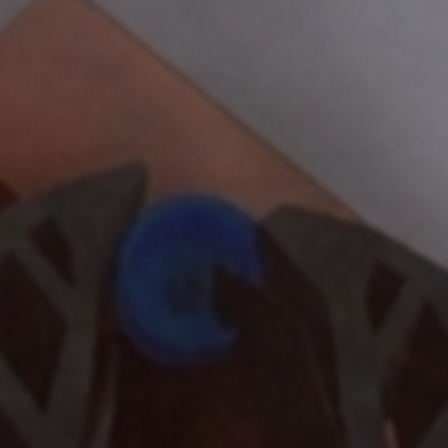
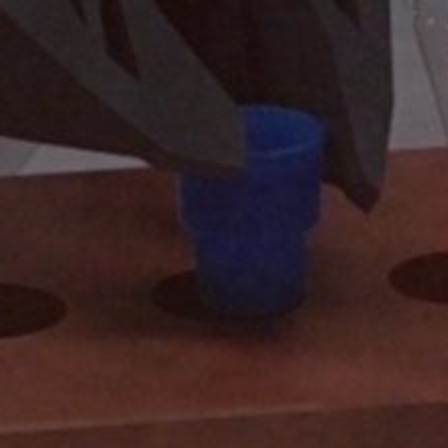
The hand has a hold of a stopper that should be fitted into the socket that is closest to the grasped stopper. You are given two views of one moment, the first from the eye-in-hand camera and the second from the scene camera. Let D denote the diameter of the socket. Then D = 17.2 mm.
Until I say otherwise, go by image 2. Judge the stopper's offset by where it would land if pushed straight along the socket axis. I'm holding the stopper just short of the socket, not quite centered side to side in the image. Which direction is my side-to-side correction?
Leftward.
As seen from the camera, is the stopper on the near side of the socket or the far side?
near
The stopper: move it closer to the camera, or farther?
Farther
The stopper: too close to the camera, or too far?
Too close
